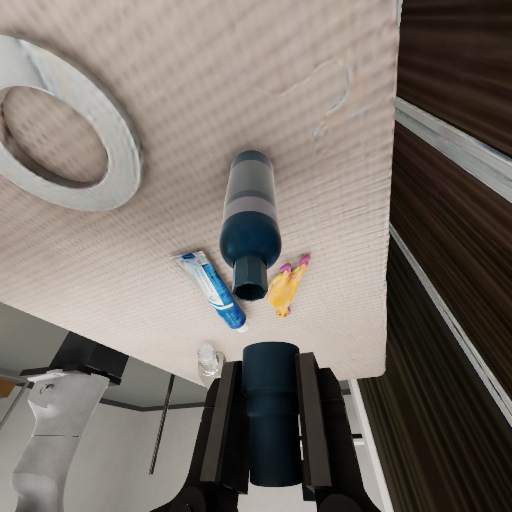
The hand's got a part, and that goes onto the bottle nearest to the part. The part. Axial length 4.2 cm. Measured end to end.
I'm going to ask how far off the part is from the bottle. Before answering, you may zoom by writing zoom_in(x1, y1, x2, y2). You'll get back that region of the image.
zoom_in(80, 212, 380, 512)
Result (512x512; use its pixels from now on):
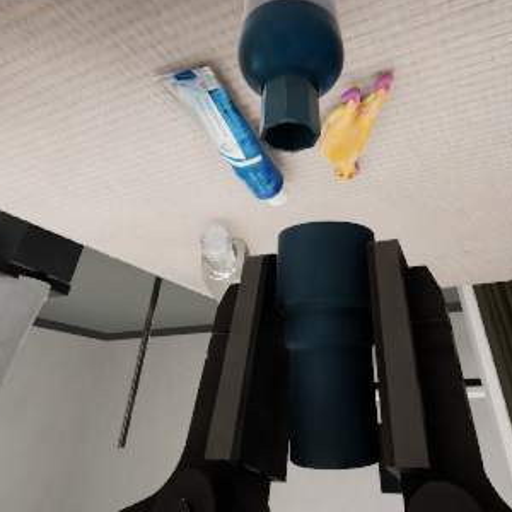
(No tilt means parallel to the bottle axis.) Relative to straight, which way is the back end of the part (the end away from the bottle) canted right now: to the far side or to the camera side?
Far side
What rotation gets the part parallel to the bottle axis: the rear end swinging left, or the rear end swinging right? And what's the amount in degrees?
left, 1 degree
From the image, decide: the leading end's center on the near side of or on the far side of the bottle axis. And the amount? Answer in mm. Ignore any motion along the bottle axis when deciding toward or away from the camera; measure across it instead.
far side, 2.1 mm
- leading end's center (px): (325,233)
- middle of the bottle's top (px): (289,137)
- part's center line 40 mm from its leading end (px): (340,449)
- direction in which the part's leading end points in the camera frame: [-0.03, -0.79, 0.61]
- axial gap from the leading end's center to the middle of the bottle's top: 28.4 mm
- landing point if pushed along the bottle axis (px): (320,140)
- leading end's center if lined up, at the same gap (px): (288,231)
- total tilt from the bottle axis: 5 degrees
